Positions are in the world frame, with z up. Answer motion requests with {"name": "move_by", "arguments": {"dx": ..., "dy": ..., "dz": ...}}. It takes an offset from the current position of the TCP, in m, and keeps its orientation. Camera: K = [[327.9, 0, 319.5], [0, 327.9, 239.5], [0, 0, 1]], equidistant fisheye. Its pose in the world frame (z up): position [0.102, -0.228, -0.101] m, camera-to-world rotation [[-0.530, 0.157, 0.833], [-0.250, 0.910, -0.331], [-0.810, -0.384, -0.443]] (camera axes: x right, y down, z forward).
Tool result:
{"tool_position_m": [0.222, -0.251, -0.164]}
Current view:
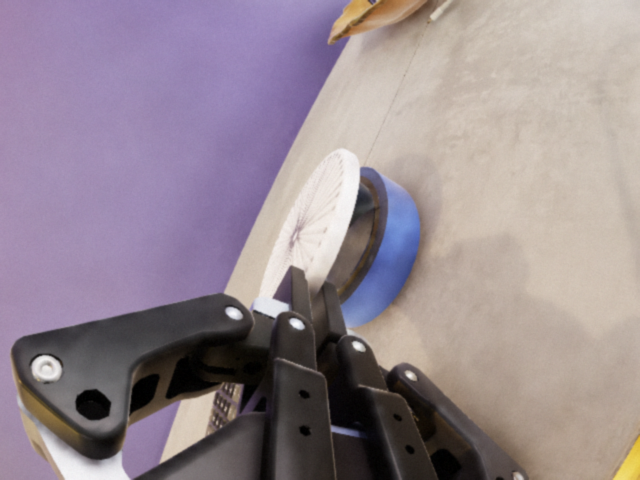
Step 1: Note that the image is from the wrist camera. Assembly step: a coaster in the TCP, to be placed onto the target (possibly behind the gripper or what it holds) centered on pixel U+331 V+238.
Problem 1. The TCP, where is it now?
[0.222, -0.251, -0.164]
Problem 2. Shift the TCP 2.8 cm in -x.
{"name": "move_by", "arguments": {"dx": -0.028, "dy": 0.000, "dz": 0.000}}
